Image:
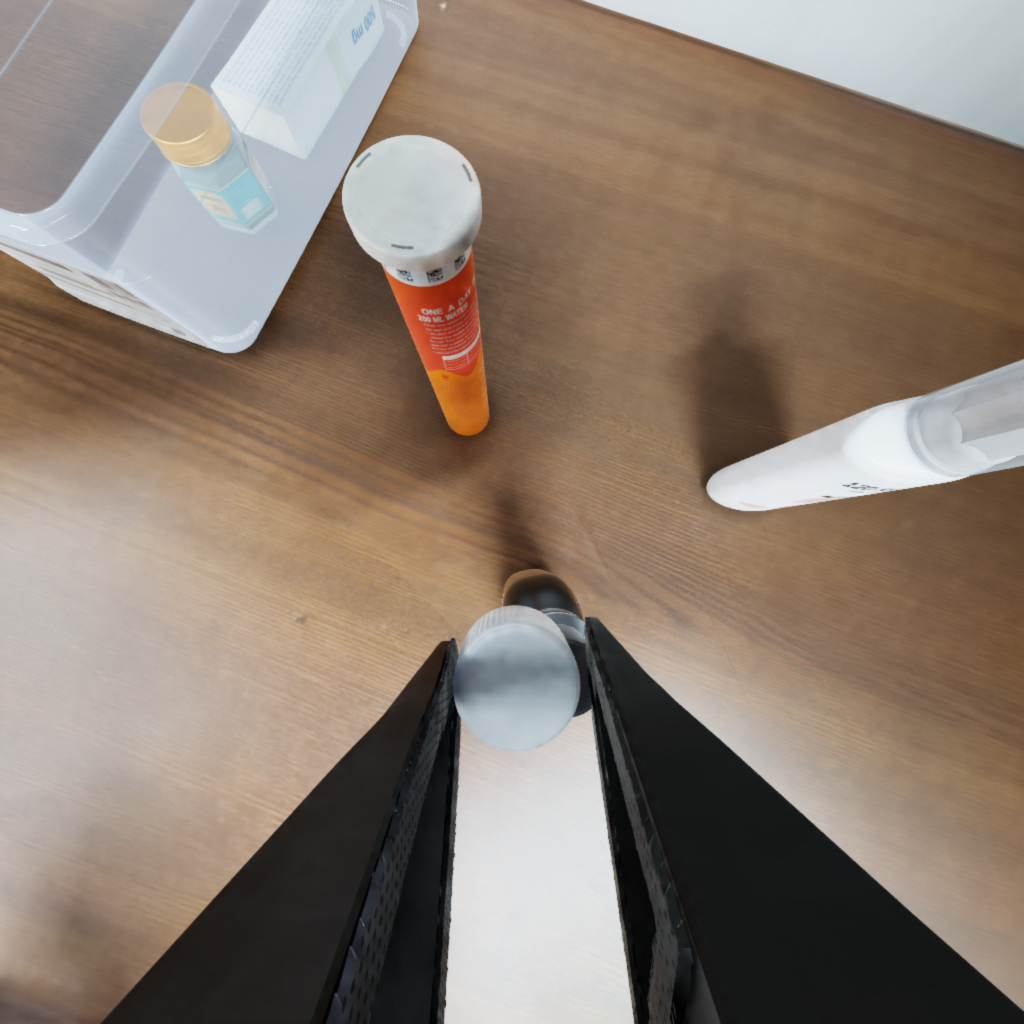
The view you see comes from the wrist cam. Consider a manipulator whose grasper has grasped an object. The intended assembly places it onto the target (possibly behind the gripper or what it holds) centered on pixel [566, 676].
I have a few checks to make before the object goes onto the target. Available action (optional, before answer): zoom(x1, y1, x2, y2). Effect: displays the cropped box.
zoom(410, 510, 710, 810)
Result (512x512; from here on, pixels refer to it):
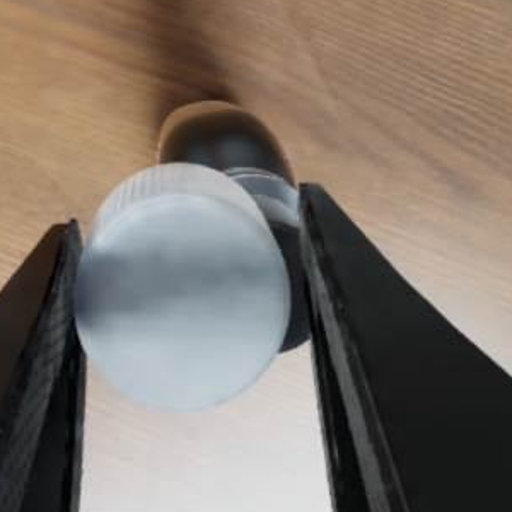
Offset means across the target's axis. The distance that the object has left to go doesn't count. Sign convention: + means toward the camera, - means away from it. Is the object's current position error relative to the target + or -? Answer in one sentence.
The error is +.
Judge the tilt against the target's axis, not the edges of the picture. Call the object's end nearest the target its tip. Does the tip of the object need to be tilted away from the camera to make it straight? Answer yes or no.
yes
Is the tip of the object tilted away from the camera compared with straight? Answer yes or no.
no
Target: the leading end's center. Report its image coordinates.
(178, 256)
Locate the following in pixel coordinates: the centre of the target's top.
(267, 283)
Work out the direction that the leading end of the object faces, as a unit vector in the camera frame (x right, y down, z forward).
[-0.02, 0.04, 1.00]
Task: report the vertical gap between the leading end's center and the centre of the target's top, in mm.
3.2 mm
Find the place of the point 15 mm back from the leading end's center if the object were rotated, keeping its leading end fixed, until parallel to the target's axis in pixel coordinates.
(182, 290)
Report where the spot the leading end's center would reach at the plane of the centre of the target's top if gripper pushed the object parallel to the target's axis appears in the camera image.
(178, 250)
